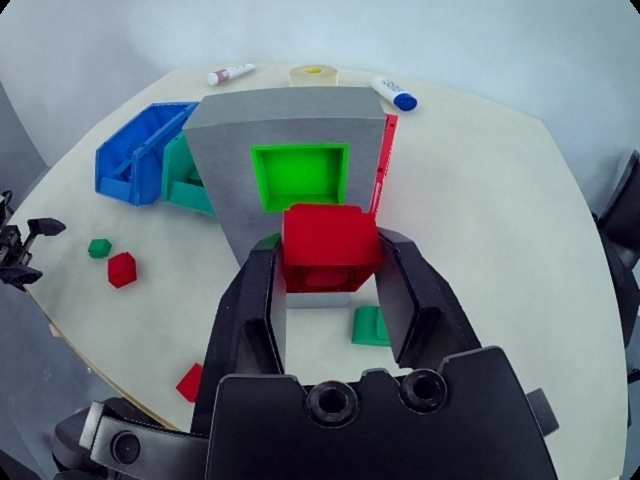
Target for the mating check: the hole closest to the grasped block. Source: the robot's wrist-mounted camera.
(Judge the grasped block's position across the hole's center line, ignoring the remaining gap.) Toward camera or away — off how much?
1.0 mm toward the camera.
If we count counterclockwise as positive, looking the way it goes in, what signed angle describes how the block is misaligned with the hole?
-9°
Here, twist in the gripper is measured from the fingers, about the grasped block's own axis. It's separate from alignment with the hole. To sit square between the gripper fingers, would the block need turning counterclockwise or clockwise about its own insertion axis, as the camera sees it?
Counterclockwise
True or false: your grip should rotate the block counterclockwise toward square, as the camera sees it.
True
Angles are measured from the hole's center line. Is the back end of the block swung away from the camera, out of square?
Yes
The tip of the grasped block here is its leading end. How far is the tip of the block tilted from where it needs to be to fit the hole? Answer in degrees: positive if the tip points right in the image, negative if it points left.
-3°
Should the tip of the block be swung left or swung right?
It should be swung right.
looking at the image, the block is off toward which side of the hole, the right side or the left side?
the right side
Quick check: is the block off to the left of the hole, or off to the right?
It's off to the right.
